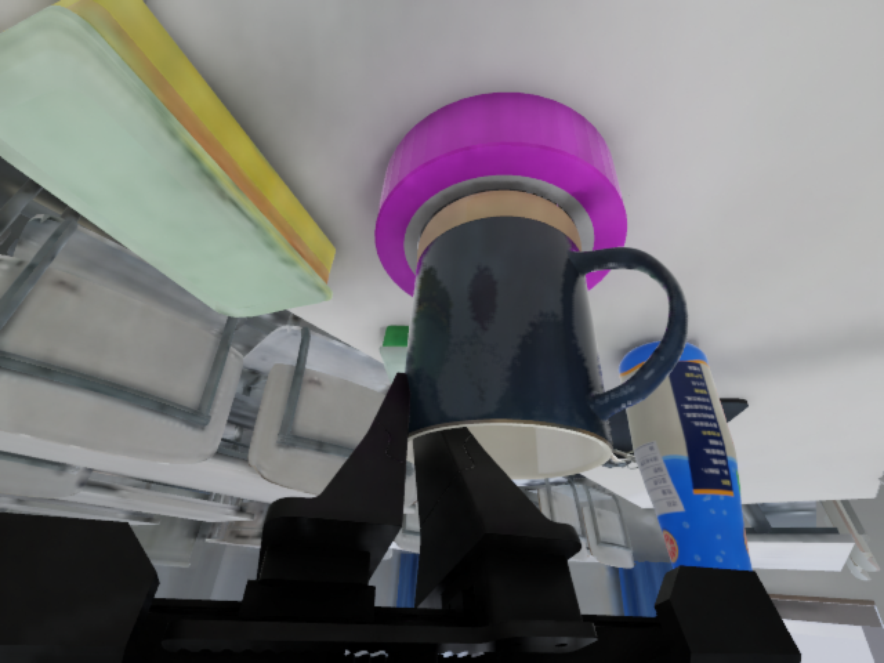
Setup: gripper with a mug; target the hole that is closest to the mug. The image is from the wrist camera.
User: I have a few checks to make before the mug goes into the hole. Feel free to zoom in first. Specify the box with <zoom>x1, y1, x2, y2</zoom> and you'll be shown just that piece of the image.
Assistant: <zoom>190, 70, 690, 570</zoom>
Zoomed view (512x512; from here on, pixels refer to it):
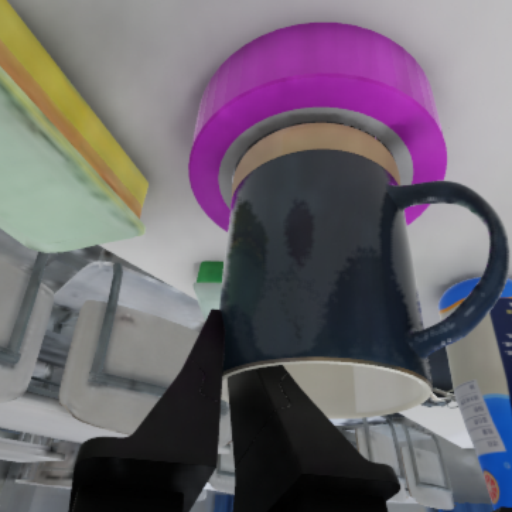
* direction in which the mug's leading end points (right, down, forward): [0.05, -0.86, 0.51]
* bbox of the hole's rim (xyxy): [232, 121, 397, 234]
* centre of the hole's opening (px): (313, 187)
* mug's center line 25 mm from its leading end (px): (314, 223)
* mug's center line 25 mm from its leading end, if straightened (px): (314, 223)
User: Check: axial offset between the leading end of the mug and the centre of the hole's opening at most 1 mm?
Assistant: no
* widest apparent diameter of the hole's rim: 166 px
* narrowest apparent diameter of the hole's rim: 113 px
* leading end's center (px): (313, 182)
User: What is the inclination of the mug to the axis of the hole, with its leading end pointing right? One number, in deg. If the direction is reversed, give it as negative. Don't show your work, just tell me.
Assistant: -0.2
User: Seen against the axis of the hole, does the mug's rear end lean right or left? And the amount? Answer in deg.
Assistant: right, 0.2°
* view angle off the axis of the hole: 47.6°
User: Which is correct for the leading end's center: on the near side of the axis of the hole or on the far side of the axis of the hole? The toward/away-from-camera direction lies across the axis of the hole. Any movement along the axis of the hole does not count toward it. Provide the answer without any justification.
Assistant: near side
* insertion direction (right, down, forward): [0.06, -0.85, 0.53]
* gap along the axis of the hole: 0.5 cm
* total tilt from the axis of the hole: 0.8°
